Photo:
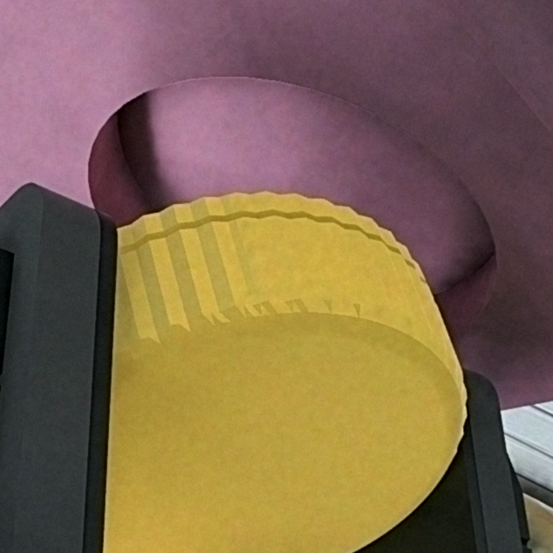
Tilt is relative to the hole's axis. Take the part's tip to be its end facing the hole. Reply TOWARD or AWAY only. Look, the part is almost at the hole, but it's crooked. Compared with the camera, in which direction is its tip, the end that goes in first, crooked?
AWAY

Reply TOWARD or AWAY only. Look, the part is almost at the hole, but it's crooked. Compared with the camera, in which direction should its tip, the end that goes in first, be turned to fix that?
TOWARD

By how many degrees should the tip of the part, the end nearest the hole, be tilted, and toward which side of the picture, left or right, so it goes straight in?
26° to the right

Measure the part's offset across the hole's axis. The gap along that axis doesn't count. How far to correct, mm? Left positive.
-1.2 mm

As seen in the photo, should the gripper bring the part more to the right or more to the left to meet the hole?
It should bring it more to the right.

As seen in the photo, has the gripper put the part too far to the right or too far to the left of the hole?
It has put it too far to the left.
